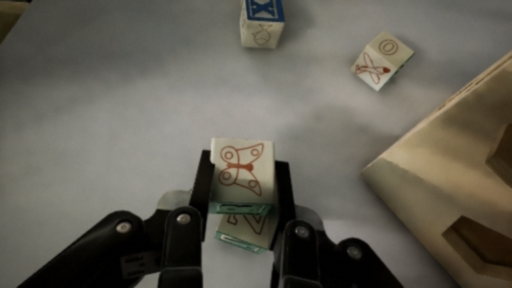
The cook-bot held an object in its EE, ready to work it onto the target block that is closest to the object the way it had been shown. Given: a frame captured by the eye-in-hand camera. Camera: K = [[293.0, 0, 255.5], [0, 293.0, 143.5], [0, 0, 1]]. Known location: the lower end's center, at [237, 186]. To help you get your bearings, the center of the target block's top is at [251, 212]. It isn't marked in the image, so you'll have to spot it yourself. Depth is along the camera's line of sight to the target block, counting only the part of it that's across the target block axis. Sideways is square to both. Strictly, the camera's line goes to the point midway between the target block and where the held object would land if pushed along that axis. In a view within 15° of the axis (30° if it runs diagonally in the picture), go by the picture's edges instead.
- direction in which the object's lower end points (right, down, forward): [-0.15, 0.39, 0.91]
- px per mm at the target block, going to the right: 1.8
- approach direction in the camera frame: [-0.15, 0.43, 0.89]
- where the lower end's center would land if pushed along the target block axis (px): [236, 189]
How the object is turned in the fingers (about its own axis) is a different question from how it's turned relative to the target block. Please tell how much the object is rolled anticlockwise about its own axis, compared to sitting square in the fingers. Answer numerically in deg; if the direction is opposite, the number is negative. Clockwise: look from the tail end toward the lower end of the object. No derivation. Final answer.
5
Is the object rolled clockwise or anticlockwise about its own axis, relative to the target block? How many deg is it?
18 degrees anticlockwise
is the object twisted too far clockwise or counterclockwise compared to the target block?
counterclockwise
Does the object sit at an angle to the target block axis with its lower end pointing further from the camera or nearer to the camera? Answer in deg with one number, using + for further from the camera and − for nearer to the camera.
2
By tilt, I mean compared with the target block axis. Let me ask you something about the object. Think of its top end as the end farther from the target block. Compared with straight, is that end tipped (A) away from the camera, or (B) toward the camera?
B
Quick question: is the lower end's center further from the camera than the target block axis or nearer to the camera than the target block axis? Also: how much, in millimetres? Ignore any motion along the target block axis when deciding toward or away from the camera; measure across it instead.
8.5 mm further
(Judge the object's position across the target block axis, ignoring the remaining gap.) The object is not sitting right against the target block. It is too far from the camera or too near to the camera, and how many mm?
Too far from the camera, by 8.5 mm.
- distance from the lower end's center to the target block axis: 15.0 mm
